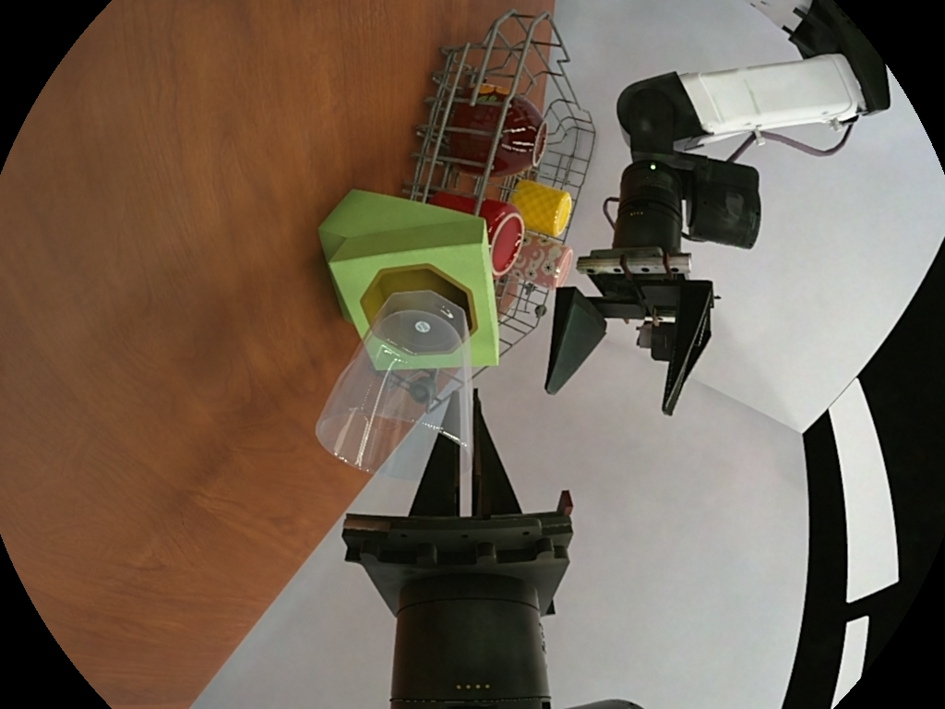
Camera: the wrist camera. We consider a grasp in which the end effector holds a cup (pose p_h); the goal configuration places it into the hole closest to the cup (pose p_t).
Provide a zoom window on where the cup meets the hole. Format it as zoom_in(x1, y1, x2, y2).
zoom_in(270, 230, 540, 500)
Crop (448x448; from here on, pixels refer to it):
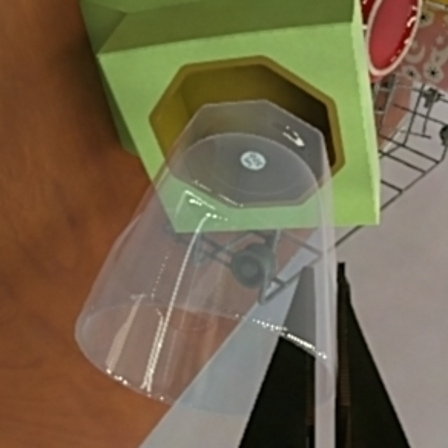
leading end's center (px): [253, 157]
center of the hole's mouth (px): [246, 140]
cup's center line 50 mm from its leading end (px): [229, 259]
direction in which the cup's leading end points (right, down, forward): [0.08, -0.76, 0.64]
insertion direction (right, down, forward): [0.07, -0.71, 0.70]

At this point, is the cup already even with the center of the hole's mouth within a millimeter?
no
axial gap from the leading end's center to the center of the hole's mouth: 9 mm
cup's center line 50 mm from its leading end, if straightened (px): [229, 252]
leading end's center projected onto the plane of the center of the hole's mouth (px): [257, 142]

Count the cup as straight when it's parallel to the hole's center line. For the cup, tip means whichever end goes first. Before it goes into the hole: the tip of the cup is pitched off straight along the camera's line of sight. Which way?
Toward the lens

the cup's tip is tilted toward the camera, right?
yes

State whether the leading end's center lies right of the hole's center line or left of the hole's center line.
right

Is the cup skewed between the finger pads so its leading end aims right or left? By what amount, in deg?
right, 6.2°
